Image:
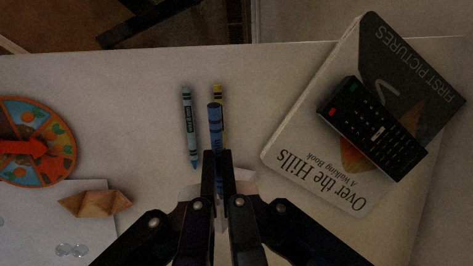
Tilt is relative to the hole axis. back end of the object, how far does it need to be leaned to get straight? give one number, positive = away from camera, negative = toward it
+19°
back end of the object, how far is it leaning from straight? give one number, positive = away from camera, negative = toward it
-19°
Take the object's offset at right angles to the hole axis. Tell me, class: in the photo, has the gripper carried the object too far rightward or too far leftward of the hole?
It has carried it too far rightward.
